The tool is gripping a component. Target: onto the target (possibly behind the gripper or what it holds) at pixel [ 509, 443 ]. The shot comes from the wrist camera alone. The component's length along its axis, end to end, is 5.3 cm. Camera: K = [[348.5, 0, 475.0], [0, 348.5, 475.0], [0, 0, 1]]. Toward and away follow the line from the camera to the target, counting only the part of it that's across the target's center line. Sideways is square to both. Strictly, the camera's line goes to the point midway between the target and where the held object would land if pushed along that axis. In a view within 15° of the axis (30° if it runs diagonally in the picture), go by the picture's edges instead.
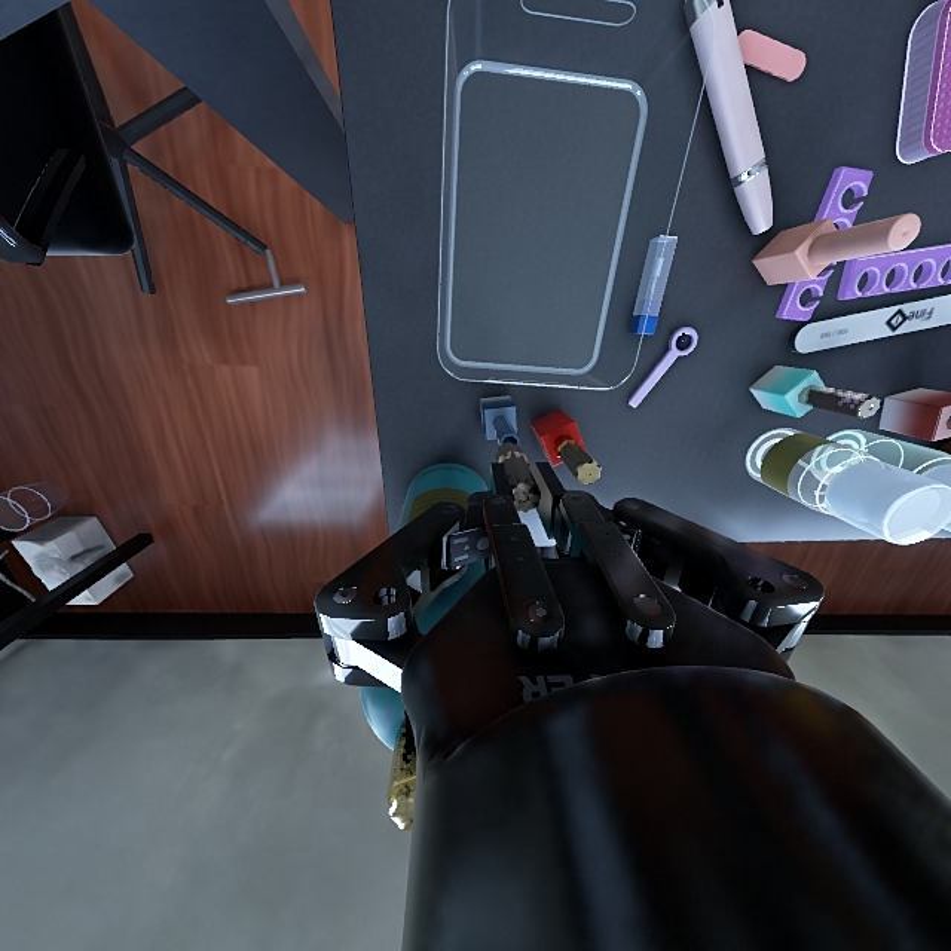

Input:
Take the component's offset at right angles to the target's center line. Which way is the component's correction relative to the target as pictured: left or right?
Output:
Right
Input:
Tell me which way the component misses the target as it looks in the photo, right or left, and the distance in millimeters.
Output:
Left, 3.0 millimeters
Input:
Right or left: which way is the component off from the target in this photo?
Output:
It's off to the left.
